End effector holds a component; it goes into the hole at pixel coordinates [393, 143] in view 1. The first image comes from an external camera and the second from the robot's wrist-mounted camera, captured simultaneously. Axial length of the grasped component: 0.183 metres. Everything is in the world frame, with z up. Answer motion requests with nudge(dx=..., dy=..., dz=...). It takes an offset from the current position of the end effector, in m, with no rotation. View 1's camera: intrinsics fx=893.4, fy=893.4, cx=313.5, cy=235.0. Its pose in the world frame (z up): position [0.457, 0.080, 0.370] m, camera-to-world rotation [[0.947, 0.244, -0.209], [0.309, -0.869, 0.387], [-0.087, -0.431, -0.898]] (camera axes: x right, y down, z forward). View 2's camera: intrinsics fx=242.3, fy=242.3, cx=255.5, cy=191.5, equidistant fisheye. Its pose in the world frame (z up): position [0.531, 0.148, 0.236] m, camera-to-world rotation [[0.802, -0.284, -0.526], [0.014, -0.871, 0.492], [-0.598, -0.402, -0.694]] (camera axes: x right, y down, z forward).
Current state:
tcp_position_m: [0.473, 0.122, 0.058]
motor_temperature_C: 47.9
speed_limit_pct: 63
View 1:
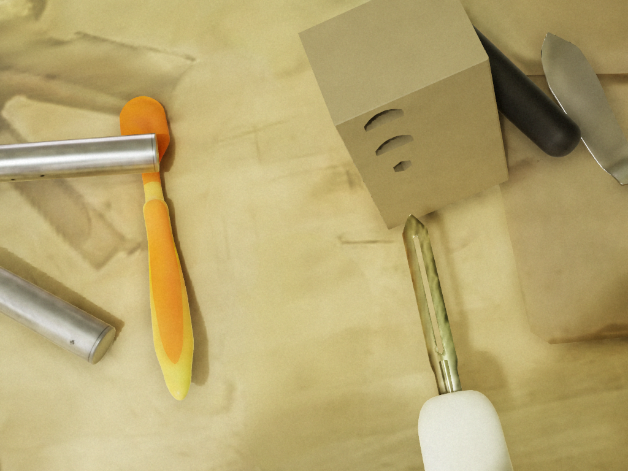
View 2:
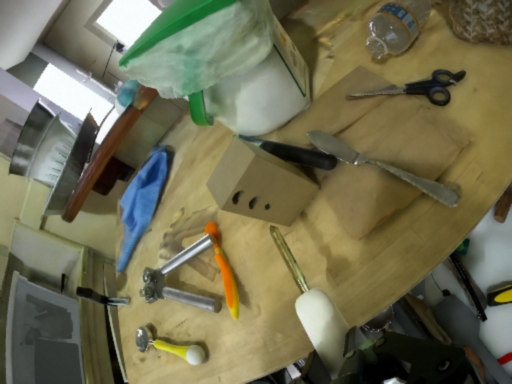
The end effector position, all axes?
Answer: [0.473, 0.122, 0.058]
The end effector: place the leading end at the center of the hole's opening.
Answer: nudge(dx=-0.013, dy=0.024, dz=0.008)
